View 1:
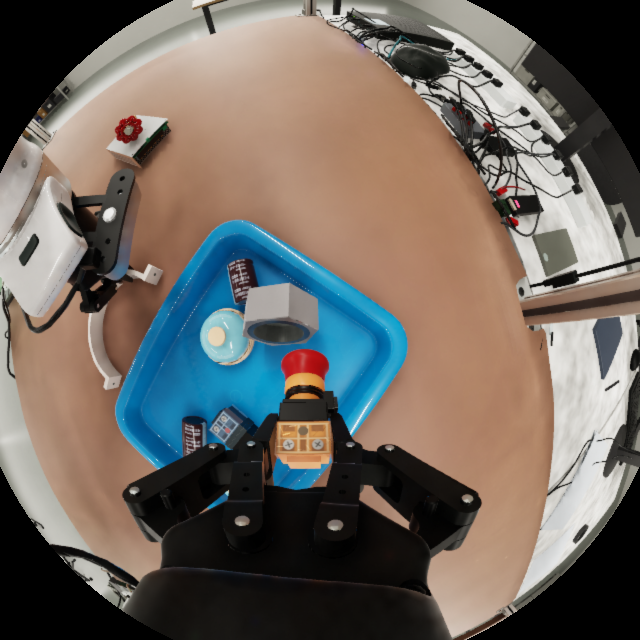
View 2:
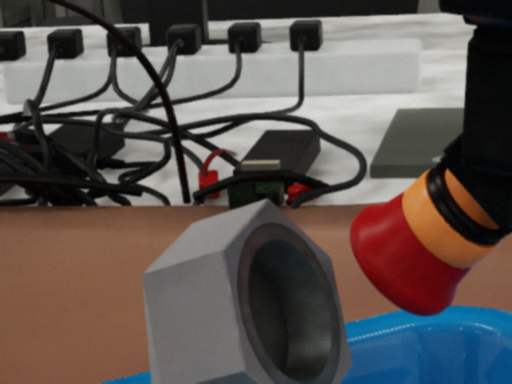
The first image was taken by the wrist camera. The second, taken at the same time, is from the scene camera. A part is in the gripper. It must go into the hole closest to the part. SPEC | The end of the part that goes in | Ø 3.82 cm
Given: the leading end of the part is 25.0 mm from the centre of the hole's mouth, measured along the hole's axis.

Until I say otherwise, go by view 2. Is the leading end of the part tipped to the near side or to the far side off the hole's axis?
far side
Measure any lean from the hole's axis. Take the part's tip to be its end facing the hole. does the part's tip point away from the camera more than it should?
yes
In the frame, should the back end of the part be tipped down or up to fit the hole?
down
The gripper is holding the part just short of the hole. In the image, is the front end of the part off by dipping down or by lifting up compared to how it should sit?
down
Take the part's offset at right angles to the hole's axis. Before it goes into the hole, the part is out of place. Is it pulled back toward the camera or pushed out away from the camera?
Pushed out
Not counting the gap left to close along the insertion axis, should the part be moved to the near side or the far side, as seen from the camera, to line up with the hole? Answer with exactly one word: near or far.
near
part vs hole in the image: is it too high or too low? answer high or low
high
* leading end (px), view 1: (305, 362)
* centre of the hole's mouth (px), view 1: (278, 333)
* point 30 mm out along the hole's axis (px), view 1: (277, 368)
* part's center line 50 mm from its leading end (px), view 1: (304, 419)
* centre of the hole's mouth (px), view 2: (291, 310)
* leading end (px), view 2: (393, 268)
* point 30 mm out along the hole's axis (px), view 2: (378, 286)
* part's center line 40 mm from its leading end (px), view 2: (486, 187)
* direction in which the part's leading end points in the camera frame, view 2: [-0.61, 0.60, 0.52]
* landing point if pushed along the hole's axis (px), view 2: (323, 287)
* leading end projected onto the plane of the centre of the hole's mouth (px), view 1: (304, 333)
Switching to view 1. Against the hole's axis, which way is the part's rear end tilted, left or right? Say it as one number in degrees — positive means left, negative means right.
2
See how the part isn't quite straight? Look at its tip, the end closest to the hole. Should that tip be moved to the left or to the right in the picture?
Left
